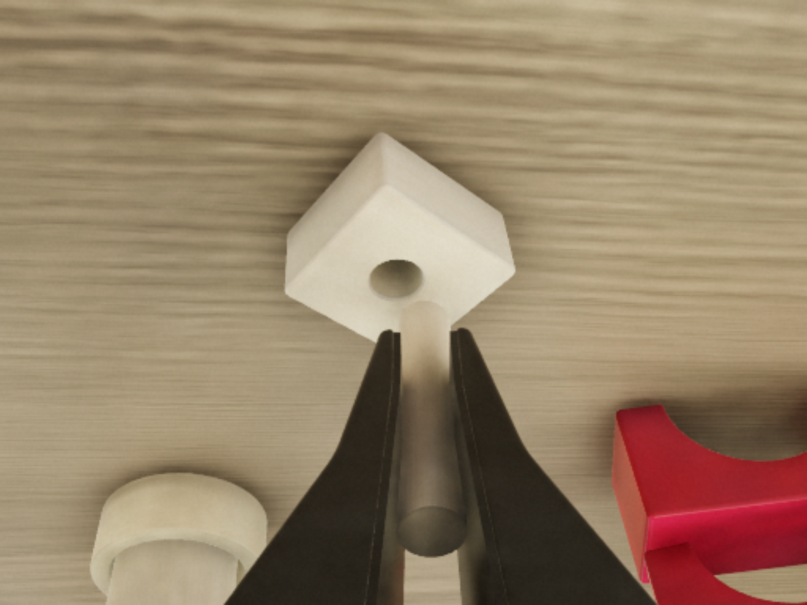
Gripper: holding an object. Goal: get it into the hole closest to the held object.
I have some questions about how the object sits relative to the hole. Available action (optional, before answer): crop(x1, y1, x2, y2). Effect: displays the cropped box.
crop(300, 220, 580, 500)
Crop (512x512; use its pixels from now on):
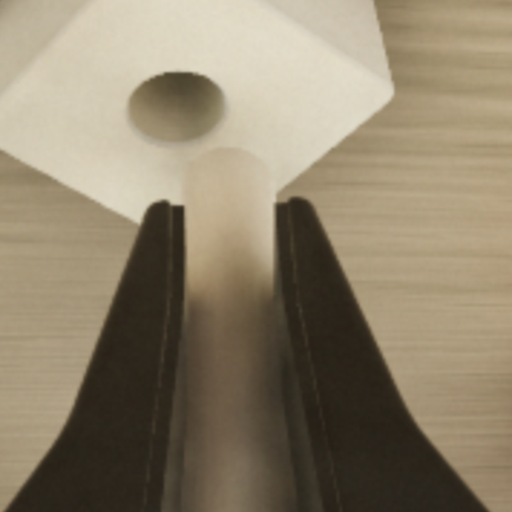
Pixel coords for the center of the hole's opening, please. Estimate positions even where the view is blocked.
(177, 113)
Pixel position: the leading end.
(226, 186)
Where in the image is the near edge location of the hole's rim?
(173, 74)
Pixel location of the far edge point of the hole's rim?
(181, 149)
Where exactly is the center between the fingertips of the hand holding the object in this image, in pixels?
(235, 260)
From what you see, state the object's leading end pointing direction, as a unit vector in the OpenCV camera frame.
[0.00, -0.52, 0.85]
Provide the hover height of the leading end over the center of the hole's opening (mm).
5.8 mm
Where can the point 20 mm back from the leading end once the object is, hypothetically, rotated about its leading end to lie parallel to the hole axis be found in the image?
(245, 352)
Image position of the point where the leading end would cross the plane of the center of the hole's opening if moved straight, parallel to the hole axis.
(222, 144)
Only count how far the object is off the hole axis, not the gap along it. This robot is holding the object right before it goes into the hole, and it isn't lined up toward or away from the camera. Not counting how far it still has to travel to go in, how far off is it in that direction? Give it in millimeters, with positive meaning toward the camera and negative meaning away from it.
-4.6 mm
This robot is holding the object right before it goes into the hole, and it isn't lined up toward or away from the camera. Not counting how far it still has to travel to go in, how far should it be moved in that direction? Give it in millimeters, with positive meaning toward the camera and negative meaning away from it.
+4.6 mm
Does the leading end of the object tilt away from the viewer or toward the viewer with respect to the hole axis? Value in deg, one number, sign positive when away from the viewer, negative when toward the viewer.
12
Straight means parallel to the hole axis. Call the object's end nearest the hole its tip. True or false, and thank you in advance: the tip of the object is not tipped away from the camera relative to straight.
False
